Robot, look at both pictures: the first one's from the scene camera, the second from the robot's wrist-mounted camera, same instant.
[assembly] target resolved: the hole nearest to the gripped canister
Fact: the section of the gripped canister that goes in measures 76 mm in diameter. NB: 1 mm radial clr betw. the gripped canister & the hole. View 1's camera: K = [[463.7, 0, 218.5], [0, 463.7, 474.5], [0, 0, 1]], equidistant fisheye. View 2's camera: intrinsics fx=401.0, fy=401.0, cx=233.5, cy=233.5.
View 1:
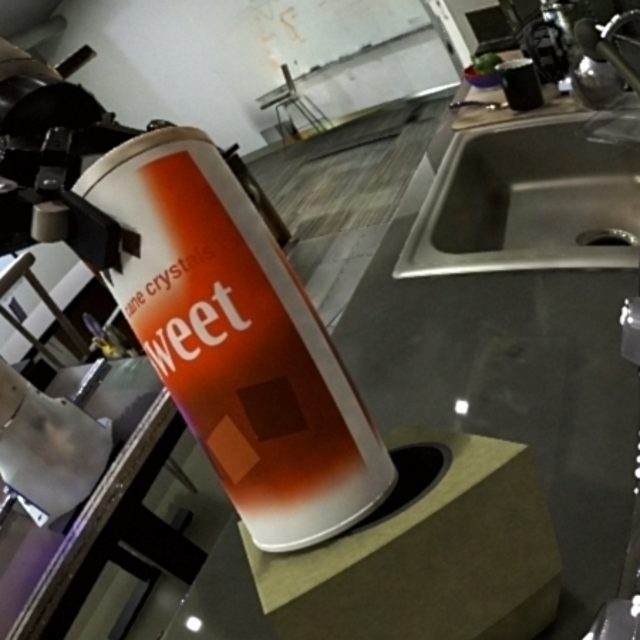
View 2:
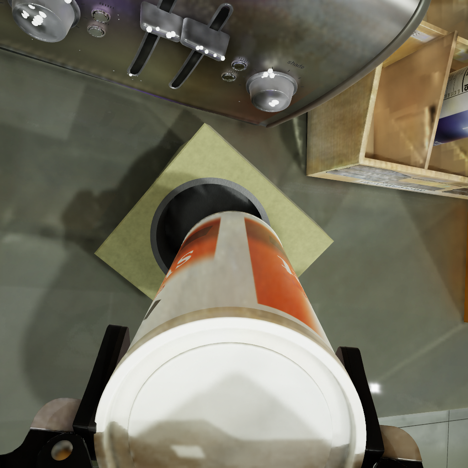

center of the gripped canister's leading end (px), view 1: (324, 504)
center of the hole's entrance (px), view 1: (369, 487)
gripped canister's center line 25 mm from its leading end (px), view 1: (301, 459)
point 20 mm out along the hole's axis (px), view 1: (351, 451)
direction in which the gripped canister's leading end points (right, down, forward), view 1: [0.49, 0.85, 0.19]
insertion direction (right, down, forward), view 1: [0.50, 0.85, 0.17]
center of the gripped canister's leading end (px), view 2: (231, 263)
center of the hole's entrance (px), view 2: (210, 238)
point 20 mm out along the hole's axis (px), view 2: (209, 245)
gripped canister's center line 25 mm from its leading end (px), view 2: (231, 273)
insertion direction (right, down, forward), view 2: [0.00, -0.24, 0.97]
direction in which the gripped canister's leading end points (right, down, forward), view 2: [0.00, -0.22, 0.98]
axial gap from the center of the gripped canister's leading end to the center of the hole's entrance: 3 mm
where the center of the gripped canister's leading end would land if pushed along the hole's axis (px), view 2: (231, 261)
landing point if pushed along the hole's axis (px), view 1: (327, 510)
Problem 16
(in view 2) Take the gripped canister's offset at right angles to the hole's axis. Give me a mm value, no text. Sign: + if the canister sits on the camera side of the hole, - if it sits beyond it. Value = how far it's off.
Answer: -16
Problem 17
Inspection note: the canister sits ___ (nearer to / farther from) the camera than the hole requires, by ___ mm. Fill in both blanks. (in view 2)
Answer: Farther from, 16 mm
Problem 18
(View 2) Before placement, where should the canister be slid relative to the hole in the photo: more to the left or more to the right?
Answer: It should be slid more to the left.
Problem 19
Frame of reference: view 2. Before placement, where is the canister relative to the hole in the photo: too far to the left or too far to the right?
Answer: It's too far to the right.
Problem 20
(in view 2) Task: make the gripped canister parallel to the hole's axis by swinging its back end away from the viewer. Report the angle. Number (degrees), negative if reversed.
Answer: +1
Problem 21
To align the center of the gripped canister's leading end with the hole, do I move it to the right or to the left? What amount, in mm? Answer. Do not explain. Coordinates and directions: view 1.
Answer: 23 mm right
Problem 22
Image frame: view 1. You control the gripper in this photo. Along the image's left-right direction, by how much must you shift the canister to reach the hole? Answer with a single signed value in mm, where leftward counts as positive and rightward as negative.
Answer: -23 mm
